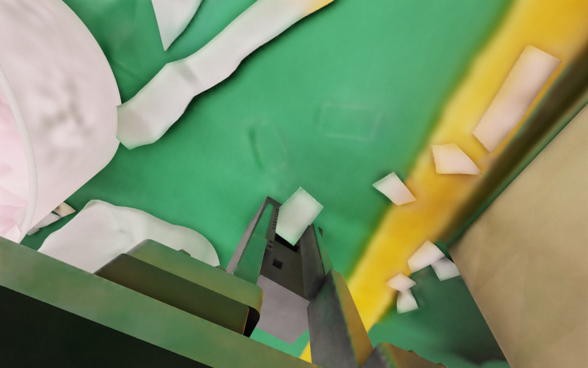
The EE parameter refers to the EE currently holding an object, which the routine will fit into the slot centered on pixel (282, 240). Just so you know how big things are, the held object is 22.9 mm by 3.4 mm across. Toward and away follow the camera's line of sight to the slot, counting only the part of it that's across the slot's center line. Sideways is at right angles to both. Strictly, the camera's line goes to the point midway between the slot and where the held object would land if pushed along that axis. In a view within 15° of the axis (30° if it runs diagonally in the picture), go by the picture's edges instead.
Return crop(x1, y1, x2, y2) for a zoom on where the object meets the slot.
crop(210, 160, 340, 290)
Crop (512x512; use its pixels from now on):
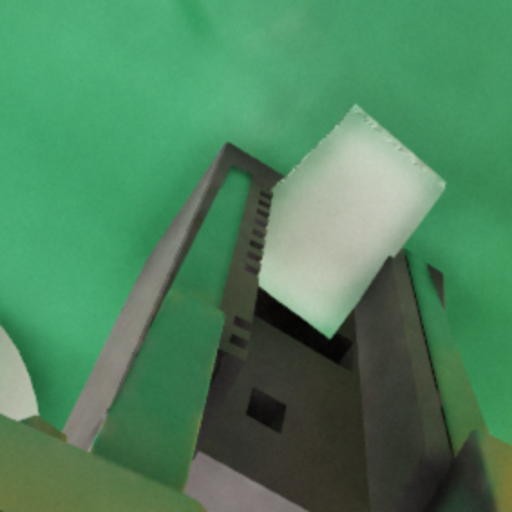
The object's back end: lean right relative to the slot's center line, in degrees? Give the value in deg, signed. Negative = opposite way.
3
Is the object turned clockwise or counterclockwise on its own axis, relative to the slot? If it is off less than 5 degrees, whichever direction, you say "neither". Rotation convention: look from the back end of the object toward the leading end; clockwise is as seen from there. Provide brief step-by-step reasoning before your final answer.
Across its leading end, its midline runs from (219, 249) to (331, 334)
Matched to the slot, that would run from (216, 254) to (332, 328)
So it's rolled about 8° clockwise
=> Clockwise
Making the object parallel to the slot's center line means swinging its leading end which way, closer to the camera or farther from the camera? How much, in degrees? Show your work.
Leading end at (275, 292)
30 mm back along its center line: (385, 167)
If it were straight, that would be at (379, 156)
The difference has a component of 3.8 px closer to the camera
At about 2.64 px/mm, that's 3.8 / 2.64 = 1.4 mm
Its back end leans asin(1.4 / 30) = 3° that way, so its leading end points farther from the camera
=> 3 degrees closer
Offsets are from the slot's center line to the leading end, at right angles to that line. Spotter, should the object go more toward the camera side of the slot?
No
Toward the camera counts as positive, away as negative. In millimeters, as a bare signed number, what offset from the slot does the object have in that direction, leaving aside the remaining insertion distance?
10.4
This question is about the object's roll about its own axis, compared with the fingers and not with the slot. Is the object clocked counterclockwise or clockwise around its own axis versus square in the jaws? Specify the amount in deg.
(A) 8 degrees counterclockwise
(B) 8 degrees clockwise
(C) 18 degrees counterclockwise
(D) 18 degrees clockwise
B
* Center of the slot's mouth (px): (286, 317)
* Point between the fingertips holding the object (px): (311, 247)
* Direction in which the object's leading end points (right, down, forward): [-0.57, 0.71, 0.42]
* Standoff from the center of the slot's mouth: 9.5 mm
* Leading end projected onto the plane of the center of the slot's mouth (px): (246, 330)
